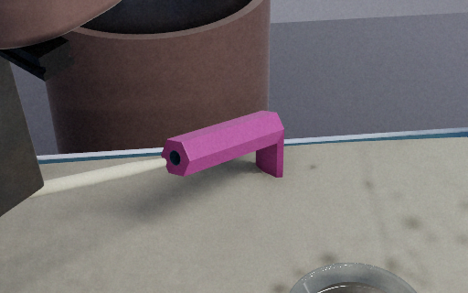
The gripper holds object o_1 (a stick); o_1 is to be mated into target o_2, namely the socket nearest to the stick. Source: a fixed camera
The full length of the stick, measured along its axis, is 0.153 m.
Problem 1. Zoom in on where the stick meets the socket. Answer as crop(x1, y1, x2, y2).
crop(100, 110, 200, 210)
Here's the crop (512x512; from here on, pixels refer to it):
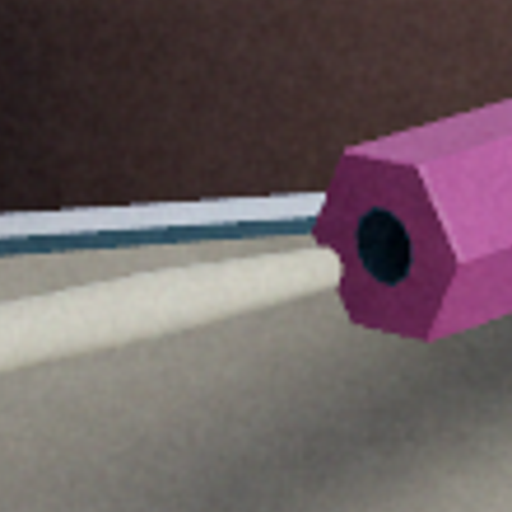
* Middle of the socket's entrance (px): (384, 246)
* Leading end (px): (329, 267)
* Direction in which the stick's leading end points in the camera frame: [0.63, -0.14, 0.76]
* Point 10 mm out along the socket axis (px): (290, 277)
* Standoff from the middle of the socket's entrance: 6 mm
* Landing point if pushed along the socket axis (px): (382, 250)
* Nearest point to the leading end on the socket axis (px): (331, 264)

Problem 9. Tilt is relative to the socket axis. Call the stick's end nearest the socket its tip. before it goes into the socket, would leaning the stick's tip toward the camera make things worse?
no

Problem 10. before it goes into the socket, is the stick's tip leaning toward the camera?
no

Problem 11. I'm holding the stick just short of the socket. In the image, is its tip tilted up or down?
Down
